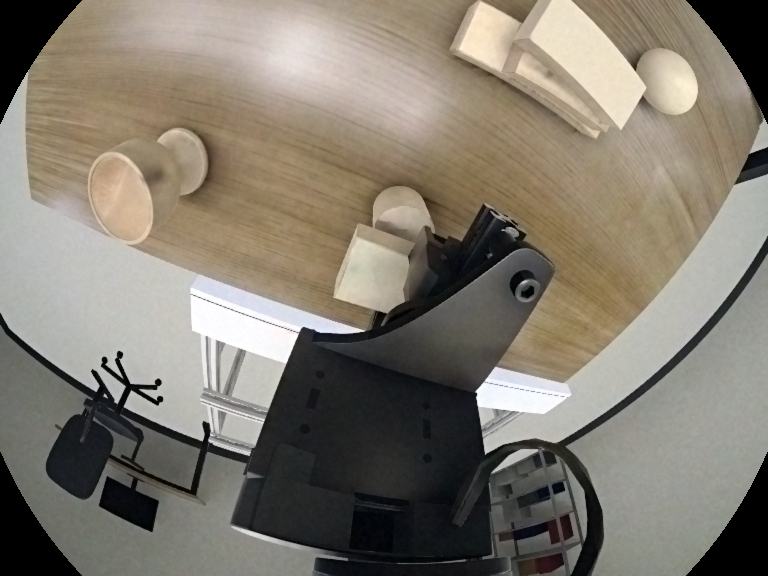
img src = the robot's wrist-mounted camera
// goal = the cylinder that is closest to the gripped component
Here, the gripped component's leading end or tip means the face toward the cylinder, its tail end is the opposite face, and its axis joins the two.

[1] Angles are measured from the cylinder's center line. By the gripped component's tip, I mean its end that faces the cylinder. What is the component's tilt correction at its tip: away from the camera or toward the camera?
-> The tip needs 3° toward the camera.
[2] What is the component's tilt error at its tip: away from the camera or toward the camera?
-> The tip is off by 3° away from the camera.
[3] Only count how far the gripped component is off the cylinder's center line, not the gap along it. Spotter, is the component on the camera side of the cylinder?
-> No
